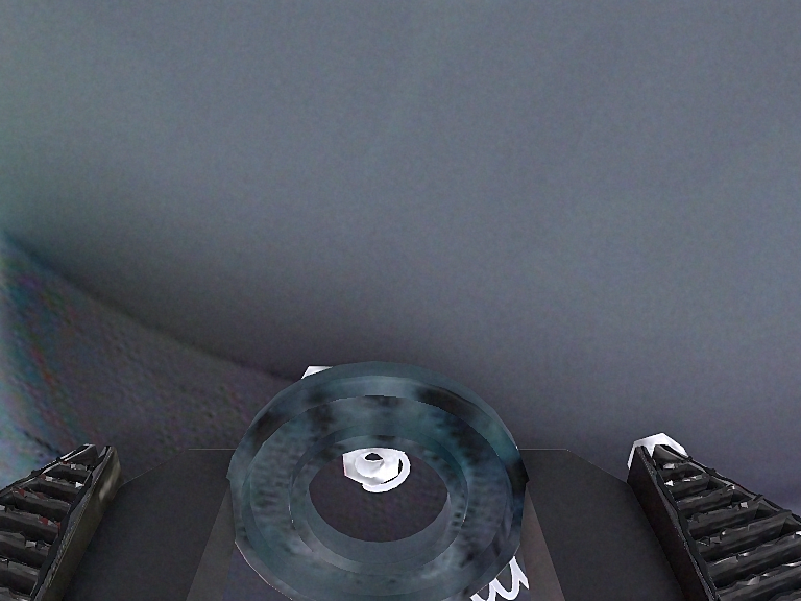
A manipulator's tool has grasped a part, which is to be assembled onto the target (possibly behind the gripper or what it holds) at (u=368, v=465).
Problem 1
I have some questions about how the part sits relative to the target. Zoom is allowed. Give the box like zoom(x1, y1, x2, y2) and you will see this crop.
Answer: zoom(60, 131, 530, 601)
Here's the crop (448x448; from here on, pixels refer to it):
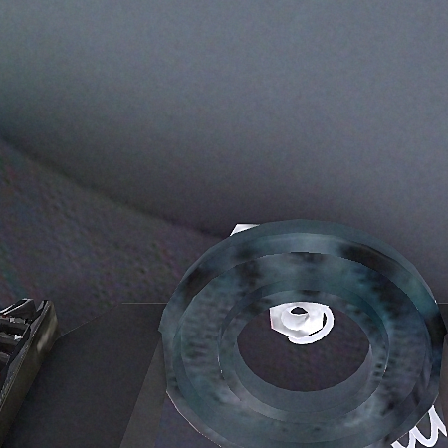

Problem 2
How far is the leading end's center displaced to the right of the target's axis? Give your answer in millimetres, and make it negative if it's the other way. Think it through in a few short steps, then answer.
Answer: Leading end at [303, 340], target at [294, 318]
Gap along the axis ≈ 3.2 mm
Pushed straight on, it lands at [305, 328]
Its miss has a component of 12.7 px to the right
Scale that way ≈ 5.69 px/mm
Offset = 12.7 / 5.69 = 2.2 mm
Answer: 2.2

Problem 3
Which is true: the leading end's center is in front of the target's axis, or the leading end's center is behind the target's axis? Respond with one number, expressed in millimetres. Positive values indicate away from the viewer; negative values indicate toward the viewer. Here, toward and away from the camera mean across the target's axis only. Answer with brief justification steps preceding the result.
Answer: Leading end at [303, 340], target at [294, 318]
Gap along the axis ≈ 3.2 mm
Pushed straight on, it lands at [305, 328]
Its miss has a component of 7.9 px away from the viewer
Scale that way ≈ 4.62 px/mm
Offset = 7.9 / 4.62 = 1.7 mm
Answer: 1.7

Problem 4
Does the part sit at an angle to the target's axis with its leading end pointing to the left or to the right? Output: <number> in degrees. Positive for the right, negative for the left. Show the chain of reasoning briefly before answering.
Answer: Leading end at [303, 340]
10 mm back along its center line: [301, 381]
If it were straight, that would be at [297, 381]
The difference has a component of 4.1 px to the right
At about 6.37 px/mm, that's 4.1 / 6.37 = 0.6 mm
Its back end leans asin(0.6 / 10) = 3° that way, so its leading end points to the left
Answer: -3

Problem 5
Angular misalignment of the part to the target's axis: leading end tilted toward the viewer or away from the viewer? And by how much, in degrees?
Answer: Away, 1°

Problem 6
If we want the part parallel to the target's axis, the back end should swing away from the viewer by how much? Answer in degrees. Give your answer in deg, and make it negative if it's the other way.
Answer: 1

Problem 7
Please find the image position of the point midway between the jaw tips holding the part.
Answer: [303, 306]

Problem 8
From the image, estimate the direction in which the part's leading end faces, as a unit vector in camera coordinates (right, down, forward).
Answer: [0.00, -0.39, 0.92]
